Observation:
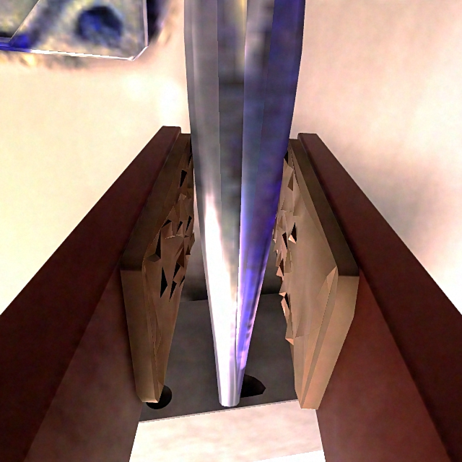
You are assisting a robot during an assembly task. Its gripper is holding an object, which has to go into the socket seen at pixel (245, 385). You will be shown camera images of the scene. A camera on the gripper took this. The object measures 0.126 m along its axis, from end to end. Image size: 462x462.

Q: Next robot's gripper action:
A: Shift the object 5 mm right and 11 mm farther from the camera. Then slide it straight in.

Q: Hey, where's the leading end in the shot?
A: [229, 401]

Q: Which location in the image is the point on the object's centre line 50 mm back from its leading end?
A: [233, 274]

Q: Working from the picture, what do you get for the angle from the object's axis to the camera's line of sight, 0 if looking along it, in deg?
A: 31.0 degrees

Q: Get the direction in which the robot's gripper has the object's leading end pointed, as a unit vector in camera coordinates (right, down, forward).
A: [-0.02, 0.84, 0.54]

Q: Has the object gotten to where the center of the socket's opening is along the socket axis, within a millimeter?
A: No
